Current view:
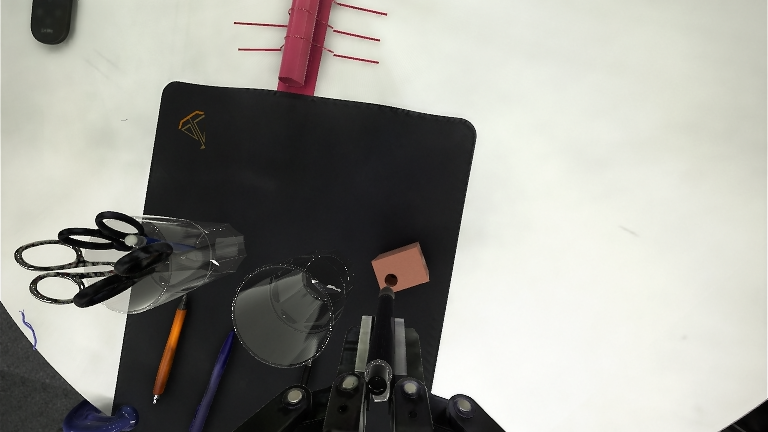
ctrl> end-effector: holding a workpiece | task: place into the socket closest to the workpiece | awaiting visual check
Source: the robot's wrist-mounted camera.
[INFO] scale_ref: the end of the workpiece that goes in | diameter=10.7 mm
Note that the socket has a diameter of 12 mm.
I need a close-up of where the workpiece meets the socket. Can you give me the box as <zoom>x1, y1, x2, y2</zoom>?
<zoom>330, 220, 430, 320</zoom>
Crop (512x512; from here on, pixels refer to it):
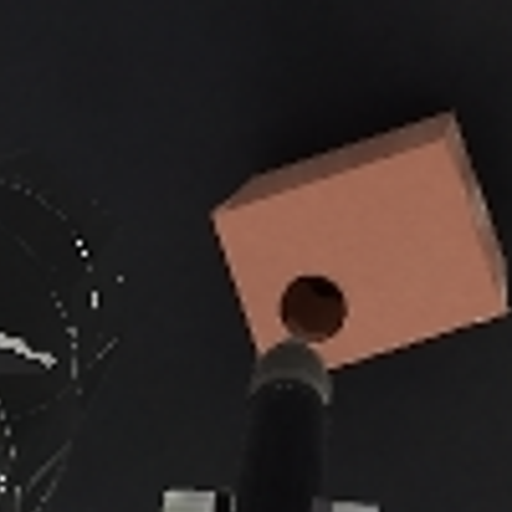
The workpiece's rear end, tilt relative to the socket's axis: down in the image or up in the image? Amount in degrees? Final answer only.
down, 1°
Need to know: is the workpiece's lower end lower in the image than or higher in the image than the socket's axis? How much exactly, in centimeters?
higher, 0.41 cm
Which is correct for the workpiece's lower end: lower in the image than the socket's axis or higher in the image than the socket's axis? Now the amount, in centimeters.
higher, 0.41 cm
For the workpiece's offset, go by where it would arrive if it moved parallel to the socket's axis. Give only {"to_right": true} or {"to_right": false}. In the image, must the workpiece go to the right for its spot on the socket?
{"to_right": false}
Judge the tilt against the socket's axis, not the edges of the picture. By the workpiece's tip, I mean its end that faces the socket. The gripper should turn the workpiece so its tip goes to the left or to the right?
So the tip goes to the right.
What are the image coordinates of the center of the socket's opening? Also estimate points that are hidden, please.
(312, 308)
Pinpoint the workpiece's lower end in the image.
(294, 345)
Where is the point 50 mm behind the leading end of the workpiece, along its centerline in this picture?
(283, 452)
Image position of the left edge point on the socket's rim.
(279, 307)
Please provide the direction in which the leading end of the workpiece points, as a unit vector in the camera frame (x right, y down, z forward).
[0.04, -0.02, 1.00]
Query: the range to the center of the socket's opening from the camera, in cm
28.8 cm
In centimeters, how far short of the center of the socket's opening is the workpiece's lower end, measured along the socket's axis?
Hard to tell when looking along the axis: roughly 2.80 to 5.80 cm. A look from the side would settle it.
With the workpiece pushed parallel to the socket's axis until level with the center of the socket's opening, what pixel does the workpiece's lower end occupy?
(325, 286)
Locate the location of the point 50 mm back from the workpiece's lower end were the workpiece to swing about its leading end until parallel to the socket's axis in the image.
(244, 443)
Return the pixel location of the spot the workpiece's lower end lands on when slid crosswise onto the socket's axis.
(279, 373)
